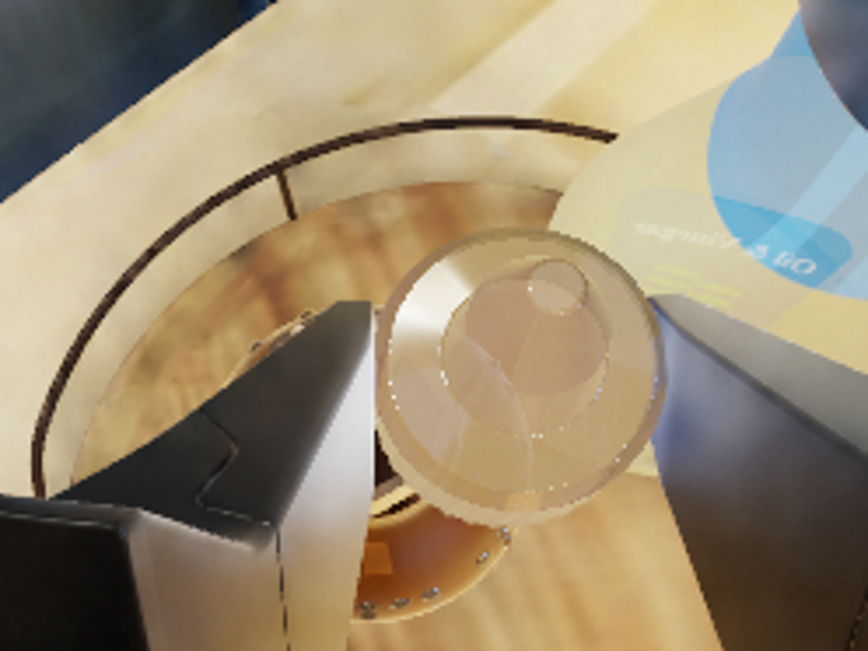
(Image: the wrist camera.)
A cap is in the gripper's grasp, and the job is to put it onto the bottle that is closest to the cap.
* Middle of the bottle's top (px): (355, 400)
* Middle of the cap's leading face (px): (505, 397)
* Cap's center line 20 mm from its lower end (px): (527, 350)
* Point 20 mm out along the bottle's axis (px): (346, 355)

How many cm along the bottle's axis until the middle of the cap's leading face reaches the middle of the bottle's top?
Can't tell exactly from nearly end-on: roughly 0.00 to 0.80 cm. A look from the side would help.
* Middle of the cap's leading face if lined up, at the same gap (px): (353, 393)
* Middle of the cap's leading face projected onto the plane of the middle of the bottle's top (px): (502, 404)

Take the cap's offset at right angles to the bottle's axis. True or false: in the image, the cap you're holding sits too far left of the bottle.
False

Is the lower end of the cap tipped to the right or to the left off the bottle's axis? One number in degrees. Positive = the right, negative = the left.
0

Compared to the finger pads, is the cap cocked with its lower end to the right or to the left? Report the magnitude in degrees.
0°

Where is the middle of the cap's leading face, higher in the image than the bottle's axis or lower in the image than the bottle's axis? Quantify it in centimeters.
0.06 cm lower
